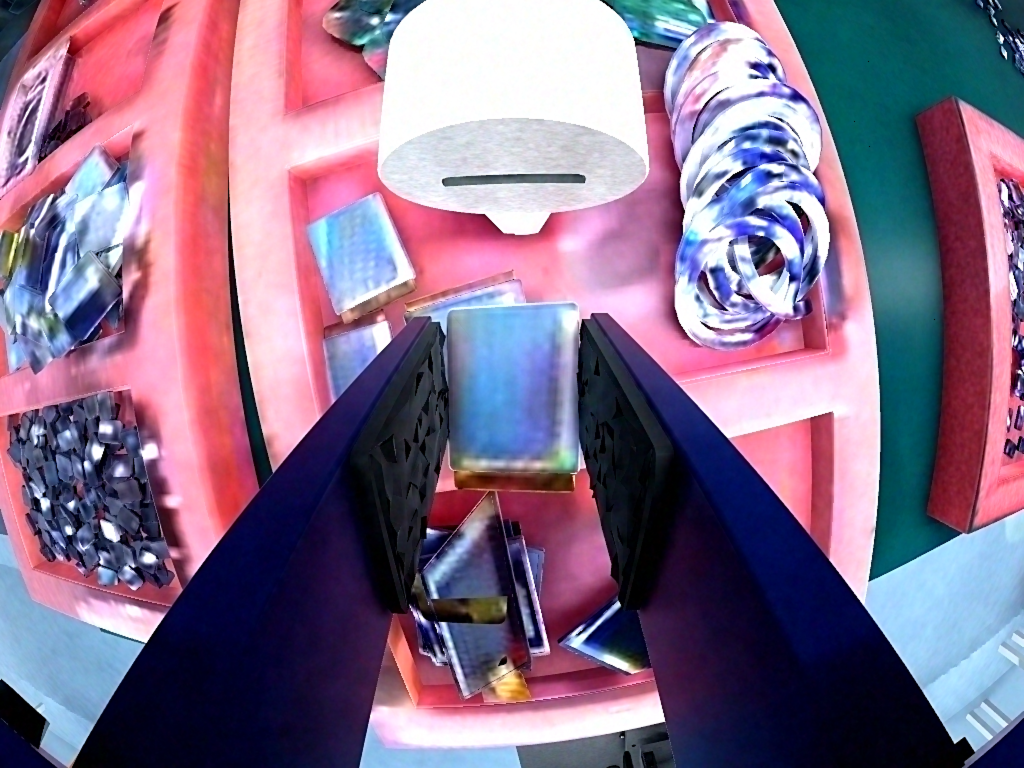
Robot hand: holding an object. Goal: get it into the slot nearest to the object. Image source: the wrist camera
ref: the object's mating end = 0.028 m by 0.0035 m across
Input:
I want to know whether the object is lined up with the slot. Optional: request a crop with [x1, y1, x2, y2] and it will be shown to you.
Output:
[330, 100, 850, 620]
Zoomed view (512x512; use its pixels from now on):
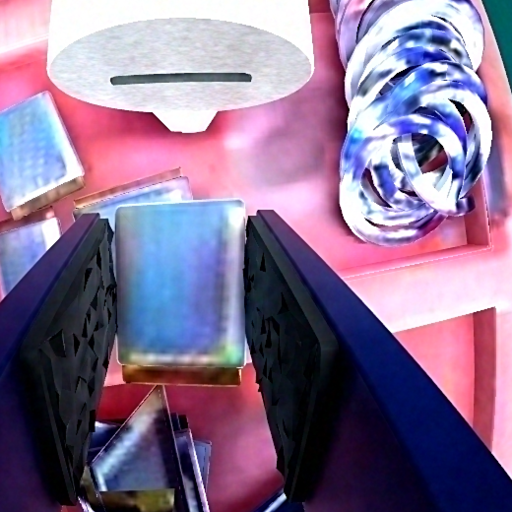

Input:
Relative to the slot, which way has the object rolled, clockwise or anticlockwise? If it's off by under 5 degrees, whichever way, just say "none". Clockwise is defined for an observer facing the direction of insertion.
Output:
none

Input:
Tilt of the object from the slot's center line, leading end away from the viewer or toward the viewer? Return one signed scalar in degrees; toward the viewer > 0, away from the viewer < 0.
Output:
0

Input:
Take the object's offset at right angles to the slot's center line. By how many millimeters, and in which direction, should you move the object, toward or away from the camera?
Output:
2.9 mm toward the camera

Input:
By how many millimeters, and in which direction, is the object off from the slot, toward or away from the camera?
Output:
2.9 mm away from the camera
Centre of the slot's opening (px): (180, 77)
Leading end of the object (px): (180, 198)
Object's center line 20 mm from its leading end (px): (181, 293)
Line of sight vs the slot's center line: 69 degrees
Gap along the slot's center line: 25.8 mm
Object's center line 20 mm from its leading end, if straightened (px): (181, 293)
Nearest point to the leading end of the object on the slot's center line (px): (181, 197)
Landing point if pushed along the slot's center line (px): (179, 82)
